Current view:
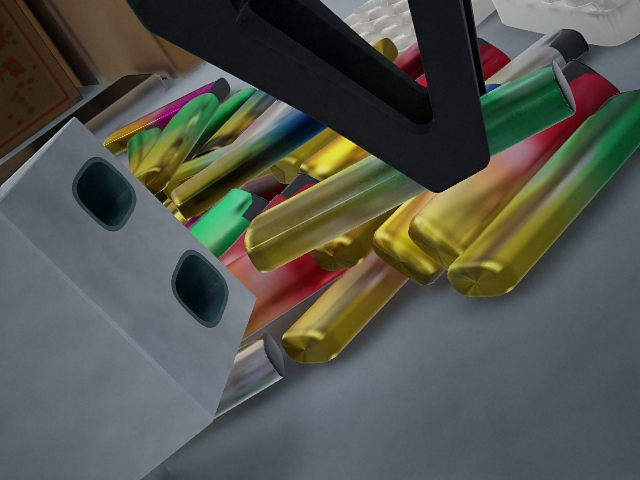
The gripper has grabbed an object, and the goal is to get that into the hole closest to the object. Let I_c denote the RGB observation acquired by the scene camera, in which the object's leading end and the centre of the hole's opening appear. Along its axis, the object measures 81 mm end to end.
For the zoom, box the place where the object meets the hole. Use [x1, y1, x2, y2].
[140, 50, 480, 390]
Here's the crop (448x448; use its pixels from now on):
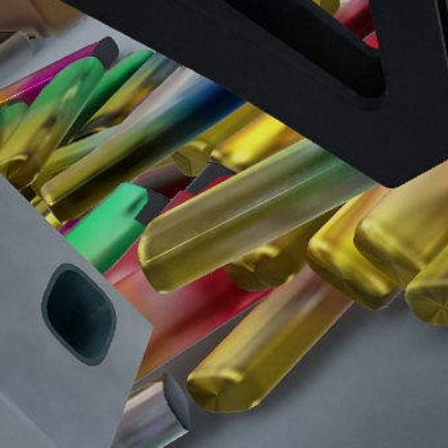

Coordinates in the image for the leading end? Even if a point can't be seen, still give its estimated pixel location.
(152, 260)

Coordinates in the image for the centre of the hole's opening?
(80, 313)

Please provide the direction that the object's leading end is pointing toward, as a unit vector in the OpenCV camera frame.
[-0.85, 0.44, 0.27]

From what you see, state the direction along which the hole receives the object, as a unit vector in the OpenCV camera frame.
[-0.72, 0.60, 0.34]

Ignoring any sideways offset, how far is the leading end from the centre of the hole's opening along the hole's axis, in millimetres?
14.7 mm

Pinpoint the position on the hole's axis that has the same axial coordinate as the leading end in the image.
(138, 263)

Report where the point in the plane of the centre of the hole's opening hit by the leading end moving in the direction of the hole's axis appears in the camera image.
(95, 308)

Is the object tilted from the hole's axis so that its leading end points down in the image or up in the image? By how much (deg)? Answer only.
12° up

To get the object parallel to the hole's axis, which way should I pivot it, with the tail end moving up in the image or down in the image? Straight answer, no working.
Up

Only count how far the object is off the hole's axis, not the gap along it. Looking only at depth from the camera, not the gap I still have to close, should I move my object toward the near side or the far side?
Toward the near side.

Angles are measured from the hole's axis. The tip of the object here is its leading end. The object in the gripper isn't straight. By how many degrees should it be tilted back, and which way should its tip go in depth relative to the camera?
4°, tip away from the camera
